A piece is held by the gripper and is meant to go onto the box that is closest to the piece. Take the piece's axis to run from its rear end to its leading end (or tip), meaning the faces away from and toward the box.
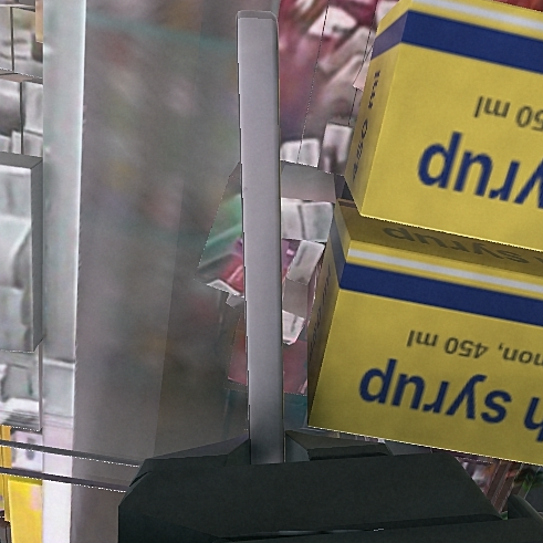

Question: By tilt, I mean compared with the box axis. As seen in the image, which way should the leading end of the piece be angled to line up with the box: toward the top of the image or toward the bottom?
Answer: bottom
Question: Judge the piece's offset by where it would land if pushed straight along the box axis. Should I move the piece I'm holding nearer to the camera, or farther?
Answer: I should move it farther.
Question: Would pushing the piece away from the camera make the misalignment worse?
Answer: No
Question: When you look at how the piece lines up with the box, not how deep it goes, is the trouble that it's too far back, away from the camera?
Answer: No
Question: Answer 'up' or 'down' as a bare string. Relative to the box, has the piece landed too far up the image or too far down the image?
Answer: up
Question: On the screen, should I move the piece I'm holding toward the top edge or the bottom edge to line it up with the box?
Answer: bottom
